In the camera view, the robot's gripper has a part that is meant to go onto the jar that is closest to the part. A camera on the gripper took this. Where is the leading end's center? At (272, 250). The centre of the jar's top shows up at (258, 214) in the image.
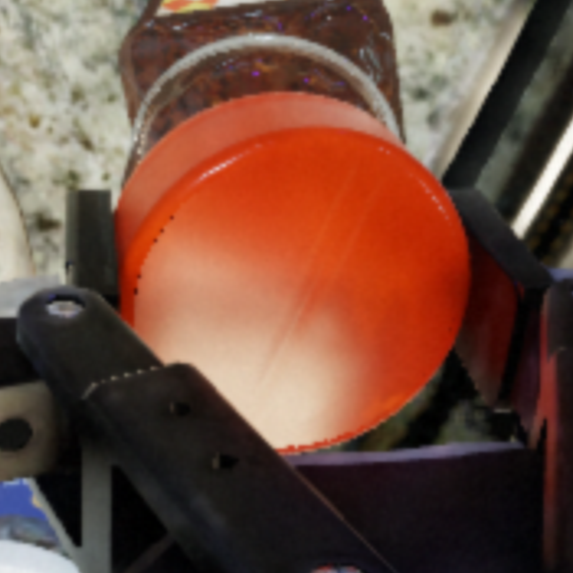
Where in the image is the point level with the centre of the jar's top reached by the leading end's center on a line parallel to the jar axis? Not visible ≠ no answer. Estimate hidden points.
(275, 221)
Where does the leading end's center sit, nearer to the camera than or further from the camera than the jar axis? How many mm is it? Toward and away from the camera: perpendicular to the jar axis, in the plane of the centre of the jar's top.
1 mm further
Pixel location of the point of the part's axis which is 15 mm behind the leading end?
(291, 288)
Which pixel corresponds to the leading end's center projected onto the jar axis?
(255, 243)
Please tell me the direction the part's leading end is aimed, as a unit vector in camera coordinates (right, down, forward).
[-0.06, -0.26, 0.96]
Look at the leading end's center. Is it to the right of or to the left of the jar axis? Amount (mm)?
3 mm right
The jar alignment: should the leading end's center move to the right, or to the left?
left
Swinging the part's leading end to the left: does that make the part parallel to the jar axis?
no
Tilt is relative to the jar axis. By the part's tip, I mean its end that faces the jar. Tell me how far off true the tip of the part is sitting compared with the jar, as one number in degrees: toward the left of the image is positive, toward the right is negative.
13°
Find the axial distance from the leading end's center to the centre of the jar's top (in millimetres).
11
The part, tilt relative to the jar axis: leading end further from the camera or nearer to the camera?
further
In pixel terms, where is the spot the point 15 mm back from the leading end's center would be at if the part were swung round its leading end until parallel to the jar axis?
(268, 297)
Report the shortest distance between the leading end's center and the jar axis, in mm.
3
